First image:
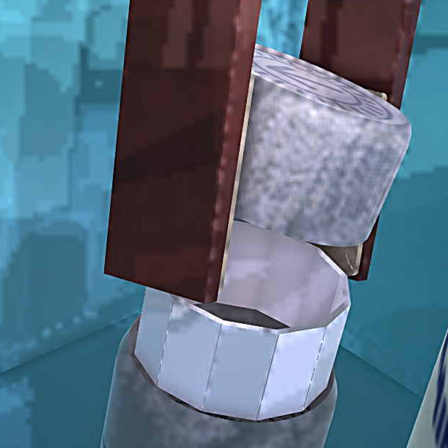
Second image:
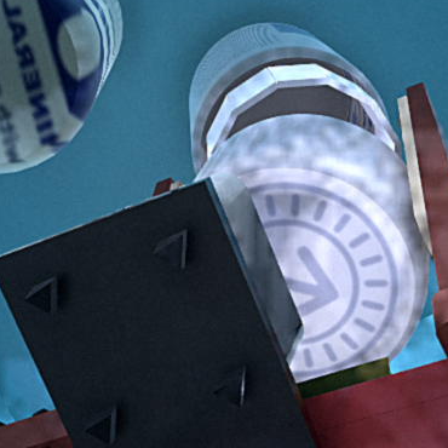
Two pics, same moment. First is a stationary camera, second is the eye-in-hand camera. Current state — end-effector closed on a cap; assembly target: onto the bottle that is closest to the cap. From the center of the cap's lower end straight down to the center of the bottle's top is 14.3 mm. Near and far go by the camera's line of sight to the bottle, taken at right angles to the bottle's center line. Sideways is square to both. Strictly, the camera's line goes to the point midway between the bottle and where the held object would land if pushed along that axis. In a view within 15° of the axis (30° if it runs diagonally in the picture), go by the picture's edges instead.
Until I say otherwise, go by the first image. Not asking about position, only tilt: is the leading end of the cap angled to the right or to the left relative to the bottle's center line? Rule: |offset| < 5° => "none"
Left
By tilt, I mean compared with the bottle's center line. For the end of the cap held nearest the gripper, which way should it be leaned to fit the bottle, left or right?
left
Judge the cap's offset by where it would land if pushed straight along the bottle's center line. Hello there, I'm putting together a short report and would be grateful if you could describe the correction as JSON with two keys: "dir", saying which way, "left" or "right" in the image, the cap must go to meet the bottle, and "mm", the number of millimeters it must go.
{"dir": "right", "mm": 2.3}
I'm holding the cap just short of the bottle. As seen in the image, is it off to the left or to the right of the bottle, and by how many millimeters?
To the left, 2.3 mm
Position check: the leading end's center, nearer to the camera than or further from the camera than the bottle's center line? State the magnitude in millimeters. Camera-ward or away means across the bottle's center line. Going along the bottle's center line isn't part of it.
Further, 7.1 mm
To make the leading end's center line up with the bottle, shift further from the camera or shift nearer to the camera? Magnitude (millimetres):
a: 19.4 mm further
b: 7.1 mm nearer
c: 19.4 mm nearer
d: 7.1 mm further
b
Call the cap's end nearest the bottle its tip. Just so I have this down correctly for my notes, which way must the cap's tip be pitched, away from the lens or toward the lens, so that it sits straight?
Away
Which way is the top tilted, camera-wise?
Away from the camera.
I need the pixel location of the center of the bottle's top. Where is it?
(251, 271)
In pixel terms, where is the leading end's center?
(258, 190)
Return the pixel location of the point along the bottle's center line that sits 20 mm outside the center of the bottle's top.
(272, 183)
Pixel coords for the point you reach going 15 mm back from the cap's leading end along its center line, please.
(287, 121)
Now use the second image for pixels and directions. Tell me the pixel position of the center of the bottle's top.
(306, 175)
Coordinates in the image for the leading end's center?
(306, 230)
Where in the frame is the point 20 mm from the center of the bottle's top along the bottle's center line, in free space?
(321, 203)
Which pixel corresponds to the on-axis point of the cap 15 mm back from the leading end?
(296, 262)
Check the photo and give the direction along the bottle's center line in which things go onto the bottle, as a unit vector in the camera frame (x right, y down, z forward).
[-0.09, -0.28, 0.95]
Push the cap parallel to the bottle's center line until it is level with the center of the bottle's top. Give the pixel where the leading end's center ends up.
(297, 209)
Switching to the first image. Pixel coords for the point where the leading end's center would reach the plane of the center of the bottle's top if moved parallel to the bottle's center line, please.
(244, 251)
